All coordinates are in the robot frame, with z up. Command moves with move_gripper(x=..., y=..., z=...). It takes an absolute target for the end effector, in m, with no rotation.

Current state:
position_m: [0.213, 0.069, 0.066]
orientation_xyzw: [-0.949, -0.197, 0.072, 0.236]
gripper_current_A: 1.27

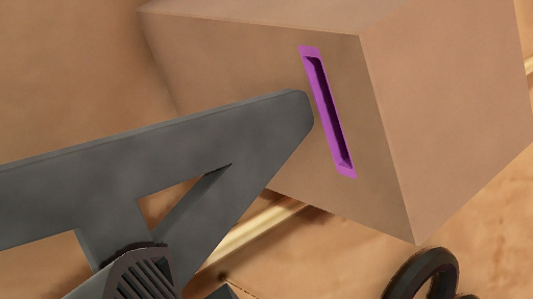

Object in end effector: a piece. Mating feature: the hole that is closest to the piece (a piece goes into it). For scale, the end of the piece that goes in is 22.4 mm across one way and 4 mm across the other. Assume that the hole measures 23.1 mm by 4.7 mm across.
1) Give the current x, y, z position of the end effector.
[0.213, 0.069, 0.066]
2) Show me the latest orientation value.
[-0.949, -0.197, 0.072, 0.236]
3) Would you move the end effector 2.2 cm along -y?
move_gripper(x=0.213, y=0.047, z=0.066)
